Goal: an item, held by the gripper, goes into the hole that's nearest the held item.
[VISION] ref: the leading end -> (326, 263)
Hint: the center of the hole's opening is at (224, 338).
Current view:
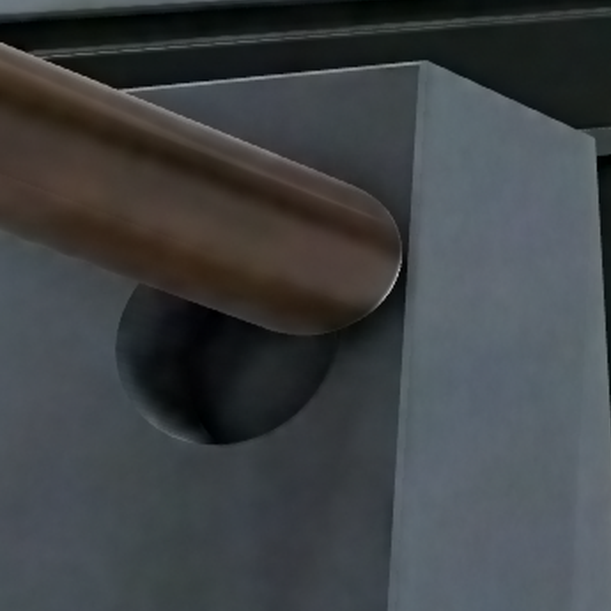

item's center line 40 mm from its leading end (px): (45, 156)
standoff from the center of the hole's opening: 0.001 m
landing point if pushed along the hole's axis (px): (335, 266)
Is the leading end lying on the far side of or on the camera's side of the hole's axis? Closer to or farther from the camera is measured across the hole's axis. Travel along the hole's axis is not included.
camera's side
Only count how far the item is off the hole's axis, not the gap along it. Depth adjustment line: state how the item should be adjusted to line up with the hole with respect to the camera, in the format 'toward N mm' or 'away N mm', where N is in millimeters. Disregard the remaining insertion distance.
away 8 mm
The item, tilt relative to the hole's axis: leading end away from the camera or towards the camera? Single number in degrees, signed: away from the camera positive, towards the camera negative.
1.0
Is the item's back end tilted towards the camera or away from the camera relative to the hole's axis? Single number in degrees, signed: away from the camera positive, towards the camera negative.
-1.0
